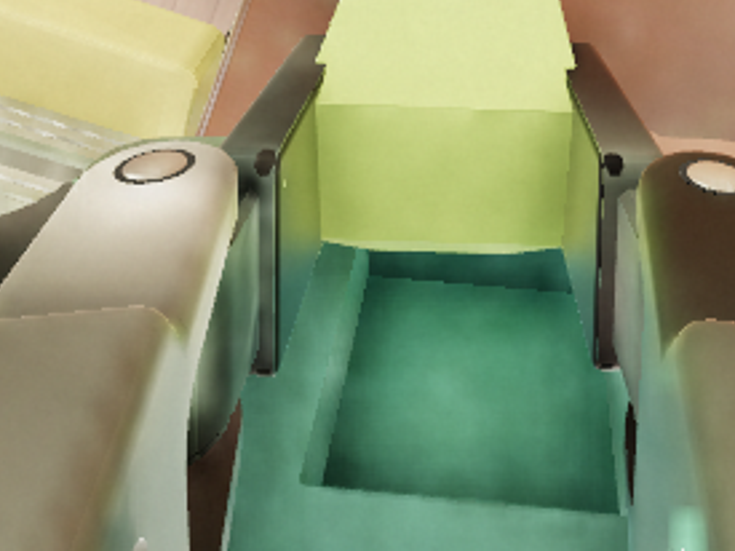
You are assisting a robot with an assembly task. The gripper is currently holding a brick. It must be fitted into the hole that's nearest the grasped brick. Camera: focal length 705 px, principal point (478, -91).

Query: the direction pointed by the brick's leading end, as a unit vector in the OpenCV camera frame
[-0.05, 0.94, 0.33]
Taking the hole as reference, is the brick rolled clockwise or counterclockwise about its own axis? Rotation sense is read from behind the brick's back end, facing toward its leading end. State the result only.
Counterclockwise
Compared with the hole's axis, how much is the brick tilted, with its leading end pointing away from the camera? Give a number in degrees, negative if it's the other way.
-5
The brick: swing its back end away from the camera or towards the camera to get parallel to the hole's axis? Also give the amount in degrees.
5° towards
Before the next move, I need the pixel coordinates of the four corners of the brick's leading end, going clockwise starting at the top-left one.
(361, 119), (532, 125), (549, 261), (328, 255)
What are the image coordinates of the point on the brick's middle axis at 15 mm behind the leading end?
(446, 91)
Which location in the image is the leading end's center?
(443, 181)
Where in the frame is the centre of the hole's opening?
(480, 333)
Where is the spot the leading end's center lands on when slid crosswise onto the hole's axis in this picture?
(483, 297)
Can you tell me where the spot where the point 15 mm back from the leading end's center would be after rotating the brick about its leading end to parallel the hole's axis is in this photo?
(447, 97)
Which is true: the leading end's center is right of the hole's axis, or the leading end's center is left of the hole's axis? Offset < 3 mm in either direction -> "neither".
Left
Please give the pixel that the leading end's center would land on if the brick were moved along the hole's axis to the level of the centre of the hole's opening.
(442, 214)
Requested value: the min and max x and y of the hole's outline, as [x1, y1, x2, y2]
[297, 208, 648, 518]
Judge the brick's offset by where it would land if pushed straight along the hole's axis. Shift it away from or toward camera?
Toward
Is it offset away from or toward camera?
Away
